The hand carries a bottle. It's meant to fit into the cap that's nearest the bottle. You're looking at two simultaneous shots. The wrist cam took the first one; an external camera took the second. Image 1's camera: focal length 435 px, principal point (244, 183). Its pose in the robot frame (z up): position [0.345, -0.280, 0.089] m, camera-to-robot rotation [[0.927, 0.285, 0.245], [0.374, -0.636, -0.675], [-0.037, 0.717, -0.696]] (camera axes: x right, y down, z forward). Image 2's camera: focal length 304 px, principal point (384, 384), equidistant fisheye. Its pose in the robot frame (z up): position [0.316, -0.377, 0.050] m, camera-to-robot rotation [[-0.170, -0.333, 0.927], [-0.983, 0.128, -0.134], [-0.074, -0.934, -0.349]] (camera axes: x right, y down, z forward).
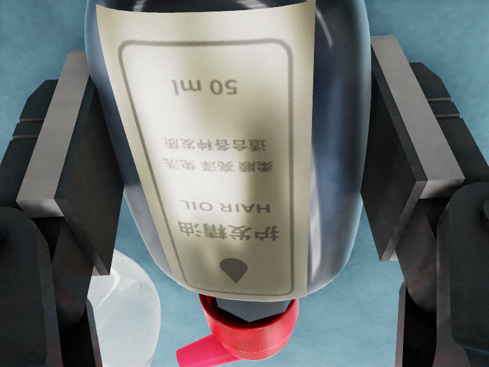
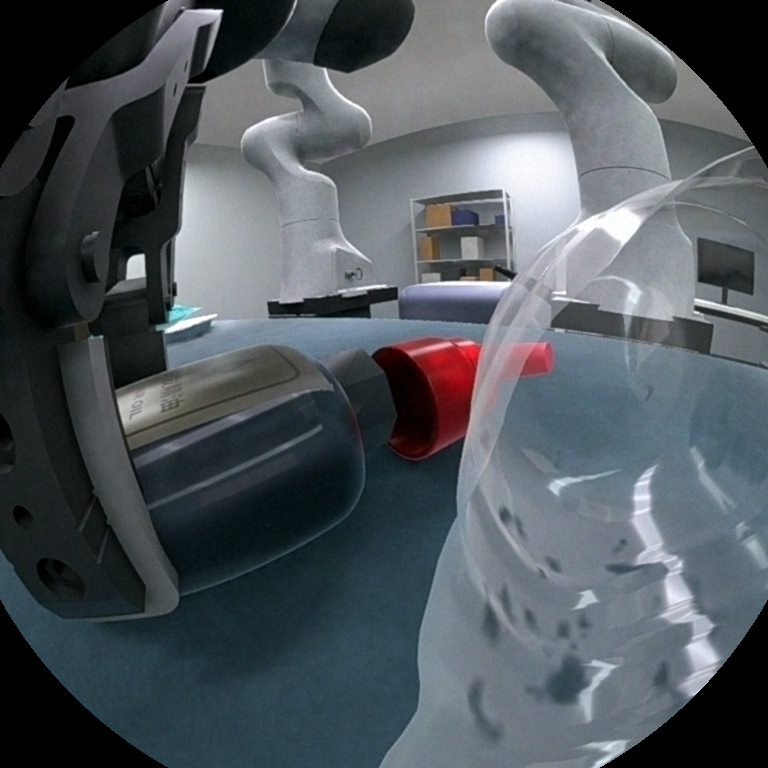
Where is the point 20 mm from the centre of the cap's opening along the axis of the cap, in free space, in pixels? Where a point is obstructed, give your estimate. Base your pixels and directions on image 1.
(241, 244)
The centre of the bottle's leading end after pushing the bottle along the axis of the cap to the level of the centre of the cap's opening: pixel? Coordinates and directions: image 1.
(256, 294)
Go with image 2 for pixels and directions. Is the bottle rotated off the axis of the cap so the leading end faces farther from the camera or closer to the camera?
closer
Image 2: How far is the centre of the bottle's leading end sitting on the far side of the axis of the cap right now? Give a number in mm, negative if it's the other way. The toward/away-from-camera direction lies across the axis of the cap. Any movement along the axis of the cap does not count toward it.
+1
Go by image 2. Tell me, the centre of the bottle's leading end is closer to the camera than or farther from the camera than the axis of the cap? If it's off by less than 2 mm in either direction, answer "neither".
neither
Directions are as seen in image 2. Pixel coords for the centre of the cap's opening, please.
(396, 405)
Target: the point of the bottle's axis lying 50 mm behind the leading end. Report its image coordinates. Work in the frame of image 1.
(239, 146)
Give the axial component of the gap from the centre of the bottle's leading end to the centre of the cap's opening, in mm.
8 mm
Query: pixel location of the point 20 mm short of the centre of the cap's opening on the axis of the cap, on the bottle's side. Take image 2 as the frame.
(329, 429)
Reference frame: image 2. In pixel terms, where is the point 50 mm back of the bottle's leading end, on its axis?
(168, 469)
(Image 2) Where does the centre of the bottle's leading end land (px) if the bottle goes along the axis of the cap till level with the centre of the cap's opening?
(388, 387)
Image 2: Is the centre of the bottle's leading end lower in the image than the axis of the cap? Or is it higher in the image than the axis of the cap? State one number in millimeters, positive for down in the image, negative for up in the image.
-5
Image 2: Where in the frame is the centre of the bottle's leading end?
(364, 395)
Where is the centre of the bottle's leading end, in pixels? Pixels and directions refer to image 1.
(254, 280)
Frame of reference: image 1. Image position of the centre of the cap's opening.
(247, 281)
